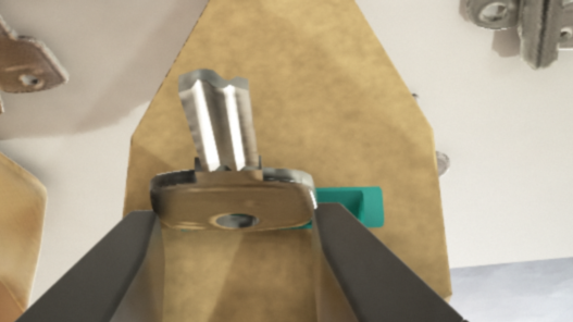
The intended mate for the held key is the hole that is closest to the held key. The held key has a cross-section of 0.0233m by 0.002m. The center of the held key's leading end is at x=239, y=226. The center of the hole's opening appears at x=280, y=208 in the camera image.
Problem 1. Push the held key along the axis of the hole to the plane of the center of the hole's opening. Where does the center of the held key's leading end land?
x=243, y=246
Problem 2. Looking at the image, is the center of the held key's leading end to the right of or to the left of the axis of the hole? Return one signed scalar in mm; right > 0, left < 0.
-6.8
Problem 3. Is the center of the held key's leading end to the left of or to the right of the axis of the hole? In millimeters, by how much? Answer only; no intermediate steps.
left, 6.8 mm
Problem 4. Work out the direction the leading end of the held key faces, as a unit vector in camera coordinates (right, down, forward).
[0.04, 0.35, 0.94]
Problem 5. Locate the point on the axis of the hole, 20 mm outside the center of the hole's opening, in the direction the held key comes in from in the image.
x=275, y=142
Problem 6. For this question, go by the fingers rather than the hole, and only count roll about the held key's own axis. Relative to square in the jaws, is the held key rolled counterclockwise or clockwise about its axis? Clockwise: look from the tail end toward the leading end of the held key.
clockwise
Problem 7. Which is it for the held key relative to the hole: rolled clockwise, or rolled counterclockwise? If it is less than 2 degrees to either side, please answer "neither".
neither
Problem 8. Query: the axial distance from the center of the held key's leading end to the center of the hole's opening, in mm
7.0 mm
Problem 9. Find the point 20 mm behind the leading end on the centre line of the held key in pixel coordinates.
x=228, y=178
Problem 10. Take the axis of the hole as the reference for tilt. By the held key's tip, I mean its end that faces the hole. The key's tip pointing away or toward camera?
away
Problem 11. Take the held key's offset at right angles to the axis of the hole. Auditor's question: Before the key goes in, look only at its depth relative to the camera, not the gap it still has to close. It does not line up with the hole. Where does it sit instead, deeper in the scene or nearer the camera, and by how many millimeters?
Nearer the camera, 5.9 mm
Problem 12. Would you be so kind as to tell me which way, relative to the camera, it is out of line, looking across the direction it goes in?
Toward the camera
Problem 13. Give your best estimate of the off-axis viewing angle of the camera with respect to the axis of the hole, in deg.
28.3 degrees
